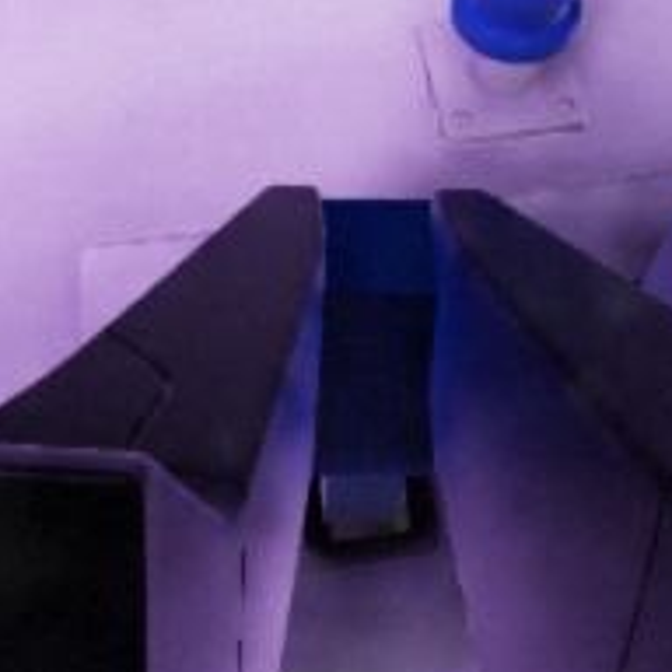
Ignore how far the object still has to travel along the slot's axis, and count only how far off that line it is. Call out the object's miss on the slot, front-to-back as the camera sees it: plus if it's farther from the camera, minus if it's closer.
-2.0 mm

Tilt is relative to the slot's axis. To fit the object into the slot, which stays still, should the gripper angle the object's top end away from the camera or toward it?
Angle the top end 13.5 degrees toward the camera.

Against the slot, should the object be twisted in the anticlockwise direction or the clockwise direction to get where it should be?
anticlockwise
